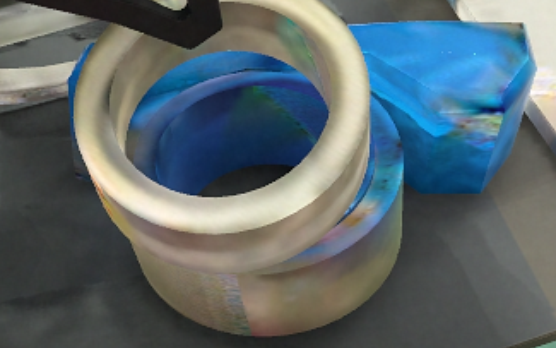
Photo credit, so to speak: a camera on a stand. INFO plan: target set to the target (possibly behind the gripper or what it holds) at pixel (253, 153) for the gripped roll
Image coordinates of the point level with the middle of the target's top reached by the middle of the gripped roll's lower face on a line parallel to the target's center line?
(231, 180)
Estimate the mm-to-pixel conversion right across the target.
2.7
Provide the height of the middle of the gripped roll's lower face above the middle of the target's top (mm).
23.5 mm
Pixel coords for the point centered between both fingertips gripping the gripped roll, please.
(196, 23)
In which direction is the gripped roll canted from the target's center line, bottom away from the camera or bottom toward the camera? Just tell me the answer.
Away
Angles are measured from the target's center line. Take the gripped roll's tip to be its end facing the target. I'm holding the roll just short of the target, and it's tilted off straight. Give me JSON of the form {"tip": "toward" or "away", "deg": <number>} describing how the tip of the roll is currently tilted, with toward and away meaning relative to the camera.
{"tip": "away", "deg": 6}
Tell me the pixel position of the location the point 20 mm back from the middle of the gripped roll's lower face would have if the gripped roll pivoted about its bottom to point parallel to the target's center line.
(224, 102)
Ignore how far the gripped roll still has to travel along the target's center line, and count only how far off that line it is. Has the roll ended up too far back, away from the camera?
No
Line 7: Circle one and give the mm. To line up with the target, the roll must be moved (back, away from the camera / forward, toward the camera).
Back, away from the camera, 11.1 mm
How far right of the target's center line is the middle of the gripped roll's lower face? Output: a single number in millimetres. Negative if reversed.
-8.8
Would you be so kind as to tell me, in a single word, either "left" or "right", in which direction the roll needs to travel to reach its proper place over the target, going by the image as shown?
right
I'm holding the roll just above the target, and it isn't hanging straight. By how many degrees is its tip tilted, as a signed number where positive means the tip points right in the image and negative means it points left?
4°
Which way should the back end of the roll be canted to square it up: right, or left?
It should be canted right.
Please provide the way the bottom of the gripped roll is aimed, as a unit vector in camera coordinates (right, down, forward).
[0.13, 0.43, 0.89]
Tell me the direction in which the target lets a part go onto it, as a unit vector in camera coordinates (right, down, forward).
[0.07, 0.54, 0.84]
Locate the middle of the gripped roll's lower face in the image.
(228, 140)
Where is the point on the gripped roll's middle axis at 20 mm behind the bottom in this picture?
(220, 108)
